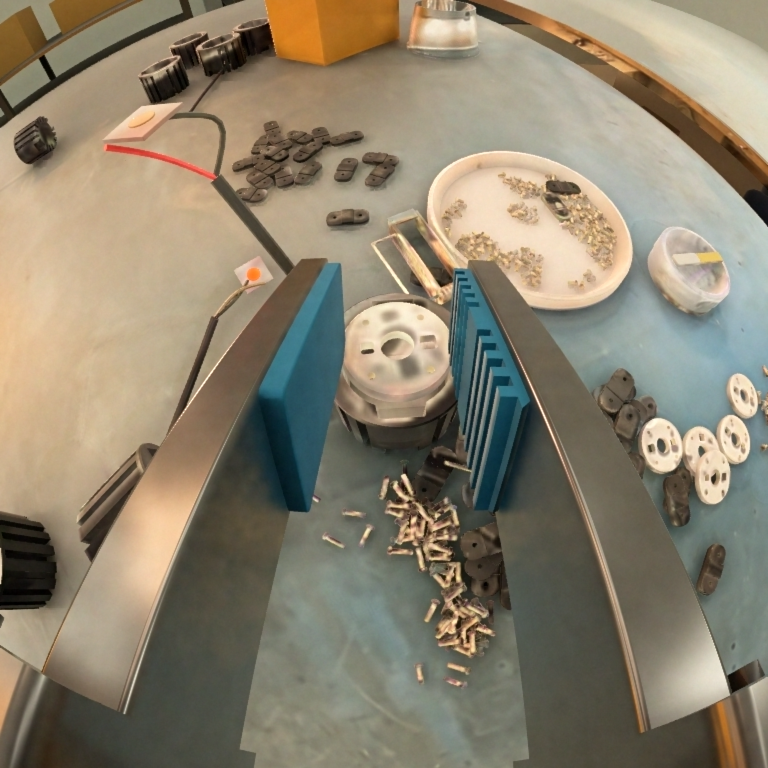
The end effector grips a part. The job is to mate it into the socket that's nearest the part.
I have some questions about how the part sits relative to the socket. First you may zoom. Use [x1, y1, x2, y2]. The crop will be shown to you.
[190, 150, 630, 590]
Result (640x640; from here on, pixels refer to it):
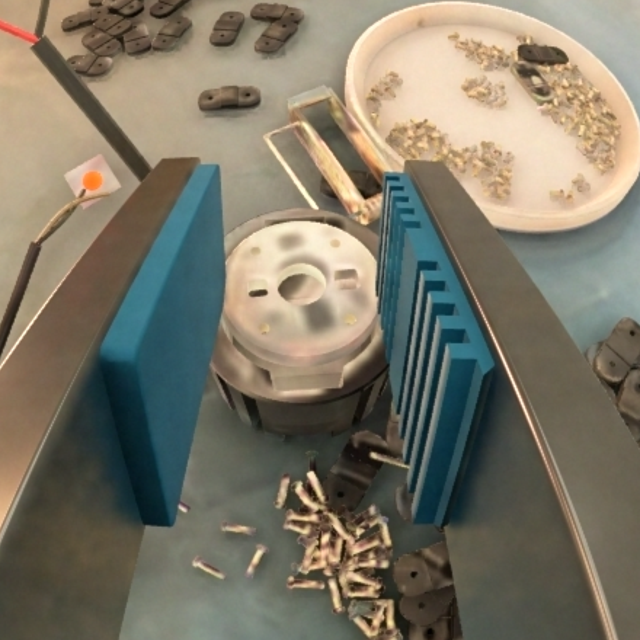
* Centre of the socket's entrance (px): [300, 297]
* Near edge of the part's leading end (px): [302, 367]
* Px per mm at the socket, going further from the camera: 3.9
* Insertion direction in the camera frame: [0.04, 0.38, 0.92]
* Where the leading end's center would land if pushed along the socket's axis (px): [302, 369]

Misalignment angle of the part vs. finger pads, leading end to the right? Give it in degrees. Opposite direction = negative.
0

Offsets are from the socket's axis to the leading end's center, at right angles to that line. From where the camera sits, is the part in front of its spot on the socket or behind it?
in front

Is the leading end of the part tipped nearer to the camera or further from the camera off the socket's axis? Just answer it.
Nearer
